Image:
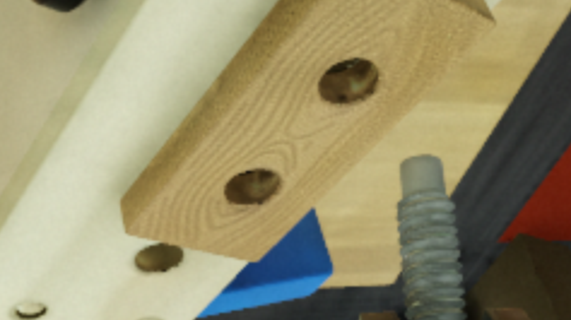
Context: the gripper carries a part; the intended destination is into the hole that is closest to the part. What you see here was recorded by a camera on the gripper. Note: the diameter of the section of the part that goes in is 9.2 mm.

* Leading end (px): (420,162)
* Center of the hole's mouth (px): (349,83)
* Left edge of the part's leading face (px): (399,165)
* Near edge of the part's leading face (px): (416,154)
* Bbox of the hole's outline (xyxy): [319, 59, 379, 105]
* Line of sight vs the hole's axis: 48°
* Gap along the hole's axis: 25.2 mm
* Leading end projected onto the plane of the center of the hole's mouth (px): (383,72)
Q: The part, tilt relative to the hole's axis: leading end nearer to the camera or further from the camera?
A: Nearer
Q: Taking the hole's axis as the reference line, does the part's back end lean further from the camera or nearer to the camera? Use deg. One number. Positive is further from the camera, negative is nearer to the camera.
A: 11
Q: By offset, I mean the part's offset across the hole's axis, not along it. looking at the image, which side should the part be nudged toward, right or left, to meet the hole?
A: left
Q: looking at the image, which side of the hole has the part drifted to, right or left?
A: right
